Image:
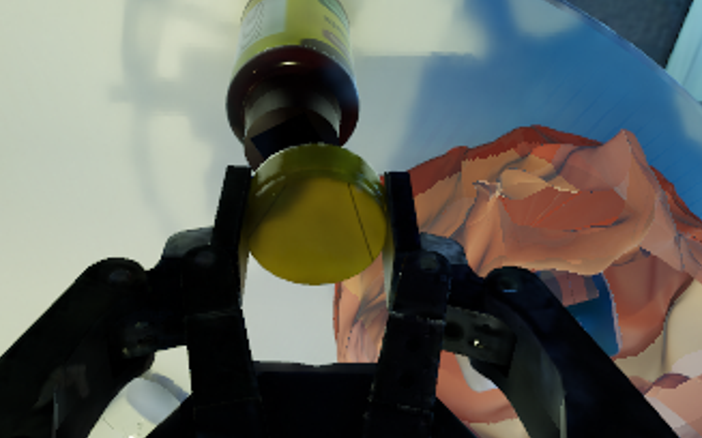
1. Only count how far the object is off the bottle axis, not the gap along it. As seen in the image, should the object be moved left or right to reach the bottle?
Left

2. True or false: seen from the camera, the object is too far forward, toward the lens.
True

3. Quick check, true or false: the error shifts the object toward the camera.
True
